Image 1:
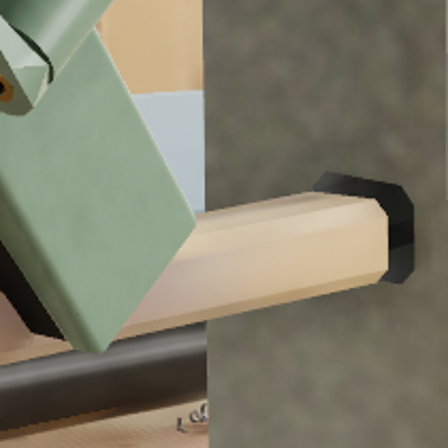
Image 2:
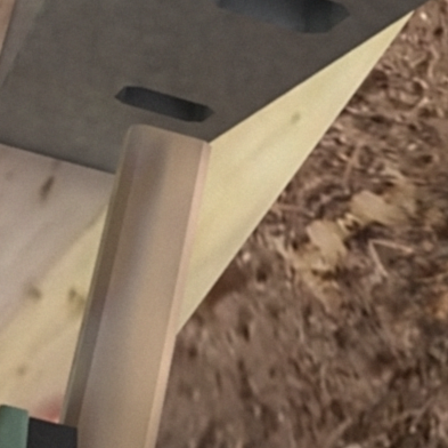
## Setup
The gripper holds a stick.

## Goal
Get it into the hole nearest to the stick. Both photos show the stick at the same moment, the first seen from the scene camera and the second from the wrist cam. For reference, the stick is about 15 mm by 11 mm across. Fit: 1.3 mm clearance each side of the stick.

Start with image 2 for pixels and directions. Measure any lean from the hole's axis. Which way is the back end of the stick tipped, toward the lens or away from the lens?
Toward the lens
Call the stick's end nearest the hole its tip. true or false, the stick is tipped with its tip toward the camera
false
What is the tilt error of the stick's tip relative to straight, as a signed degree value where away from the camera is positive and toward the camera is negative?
+4°
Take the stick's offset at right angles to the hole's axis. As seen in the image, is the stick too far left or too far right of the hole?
Too far right
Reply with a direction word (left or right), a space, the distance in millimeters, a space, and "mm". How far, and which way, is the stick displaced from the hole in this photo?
right 2.1 mm
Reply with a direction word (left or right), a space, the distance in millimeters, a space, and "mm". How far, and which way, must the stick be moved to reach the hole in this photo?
left 2.1 mm
